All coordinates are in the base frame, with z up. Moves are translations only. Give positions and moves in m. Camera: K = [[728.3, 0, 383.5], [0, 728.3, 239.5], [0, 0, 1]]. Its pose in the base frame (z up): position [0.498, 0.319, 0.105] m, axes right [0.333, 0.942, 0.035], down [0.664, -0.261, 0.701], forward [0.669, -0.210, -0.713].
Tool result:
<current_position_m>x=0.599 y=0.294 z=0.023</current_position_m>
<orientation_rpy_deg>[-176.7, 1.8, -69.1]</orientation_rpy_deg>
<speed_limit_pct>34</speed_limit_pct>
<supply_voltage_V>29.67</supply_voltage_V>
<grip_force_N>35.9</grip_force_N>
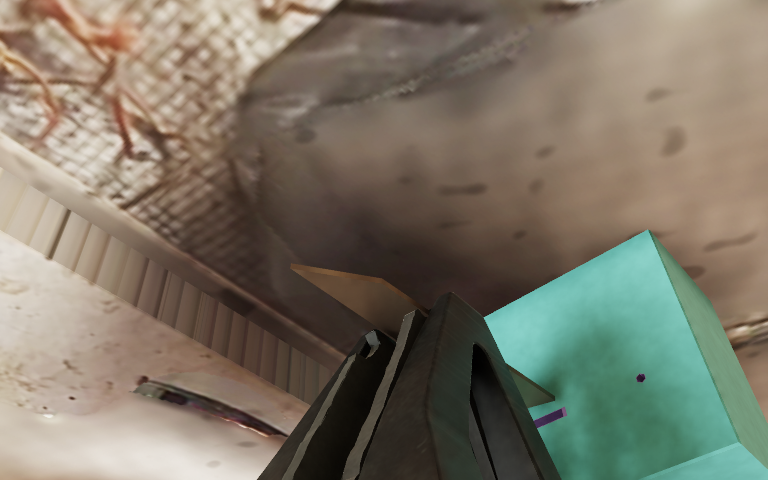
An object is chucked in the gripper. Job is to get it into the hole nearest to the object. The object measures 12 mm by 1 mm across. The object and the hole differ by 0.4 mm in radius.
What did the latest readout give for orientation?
[-176.7, 1.8, -69.1]
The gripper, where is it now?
x=0.599 y=0.294 z=0.023
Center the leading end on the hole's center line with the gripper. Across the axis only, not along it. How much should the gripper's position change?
x=0.000 y=0.000 z=0.004
